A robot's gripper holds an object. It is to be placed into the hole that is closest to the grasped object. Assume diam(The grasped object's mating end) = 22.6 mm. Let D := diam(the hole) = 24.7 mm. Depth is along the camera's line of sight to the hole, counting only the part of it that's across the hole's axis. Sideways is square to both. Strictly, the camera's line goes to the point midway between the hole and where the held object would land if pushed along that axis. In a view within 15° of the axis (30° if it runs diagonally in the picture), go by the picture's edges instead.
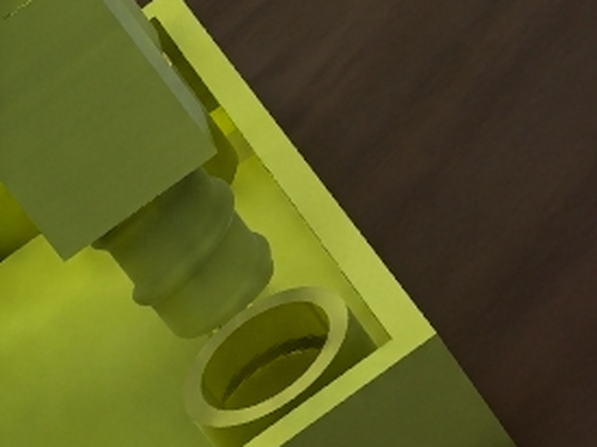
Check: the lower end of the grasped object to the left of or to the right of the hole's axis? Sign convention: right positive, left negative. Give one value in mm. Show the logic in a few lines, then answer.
Leading end at x=226, y=300, hole at x=264, y=355
Gap along the axis ≈ 12.5 mm
Pushed straight in, it lands at x=265, y=352
Its miss has a component of 2.4 px right
Scale that way ≈ 6.03 px/mm
Offset = 2.4 / 6.03 = 0.4 mm
Answer: 0.4
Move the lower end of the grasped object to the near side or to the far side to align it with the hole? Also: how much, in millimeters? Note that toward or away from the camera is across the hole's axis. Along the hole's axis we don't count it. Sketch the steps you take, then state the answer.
Leading end at x=226, y=300, hole at x=264, y=355
Gap along the axis ≈ 12.5 mm
Pushed straight in, it lands at x=265, y=352
Its miss has a component of 2.2 px to the far side
Scale that way ≈ 3.15 px/mm
Offset = 2.2 / 3.15 = 0.7 mm
Answer: 0.7 mm to the near side
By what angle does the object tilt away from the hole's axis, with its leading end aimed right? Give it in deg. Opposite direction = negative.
1
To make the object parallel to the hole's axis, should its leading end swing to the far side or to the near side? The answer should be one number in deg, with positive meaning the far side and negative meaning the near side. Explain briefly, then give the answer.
Leading end at x=226, y=300
50 mm back along its center line: x=43, y=62
If it were straight, that would be at x=60, y=78
The difference has a component of 30.2 px to the far side
At about 2.72 px/mm, that's 30.2 / 2.72 = 11.1 mm
Its top leans asin(11.1 / 50) = 13° that way, so its leading end points to the near side
Answer: 13
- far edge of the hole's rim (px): x=241, y=324
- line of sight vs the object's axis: 72°
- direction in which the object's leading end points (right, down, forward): [0.55, 0.76, 0.34]
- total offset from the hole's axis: 0.8 mm
